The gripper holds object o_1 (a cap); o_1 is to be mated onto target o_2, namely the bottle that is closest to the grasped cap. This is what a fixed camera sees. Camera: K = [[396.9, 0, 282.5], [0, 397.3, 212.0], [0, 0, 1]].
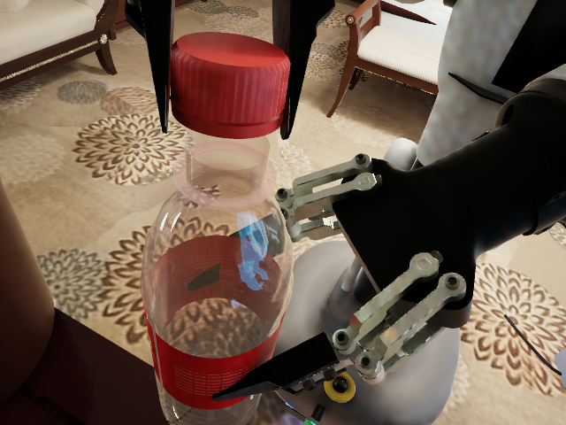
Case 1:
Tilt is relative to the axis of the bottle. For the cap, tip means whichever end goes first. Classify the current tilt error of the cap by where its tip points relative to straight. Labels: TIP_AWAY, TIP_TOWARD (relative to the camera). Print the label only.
TIP_TOWARD
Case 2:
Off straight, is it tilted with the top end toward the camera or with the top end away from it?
Top away
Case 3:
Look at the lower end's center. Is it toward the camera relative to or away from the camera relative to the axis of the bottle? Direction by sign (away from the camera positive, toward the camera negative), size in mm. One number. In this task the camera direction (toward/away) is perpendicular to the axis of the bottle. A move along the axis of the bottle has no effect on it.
-0.1
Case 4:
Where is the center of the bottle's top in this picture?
[226, 170]
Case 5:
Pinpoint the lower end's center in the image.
[228, 112]
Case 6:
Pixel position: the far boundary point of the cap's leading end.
[229, 92]
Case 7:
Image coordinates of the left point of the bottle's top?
[173, 165]
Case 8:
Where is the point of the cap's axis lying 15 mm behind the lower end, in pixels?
[231, 57]
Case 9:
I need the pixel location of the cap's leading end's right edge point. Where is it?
[282, 118]
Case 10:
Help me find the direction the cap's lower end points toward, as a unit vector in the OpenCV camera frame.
[-0.15, 0.78, 0.60]
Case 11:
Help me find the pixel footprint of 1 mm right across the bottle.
3.2
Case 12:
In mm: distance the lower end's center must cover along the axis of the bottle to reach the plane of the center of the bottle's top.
20.9 mm
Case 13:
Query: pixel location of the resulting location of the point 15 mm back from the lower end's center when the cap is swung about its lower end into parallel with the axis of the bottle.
[231, 60]
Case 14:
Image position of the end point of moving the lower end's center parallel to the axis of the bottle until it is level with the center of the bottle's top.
[223, 170]
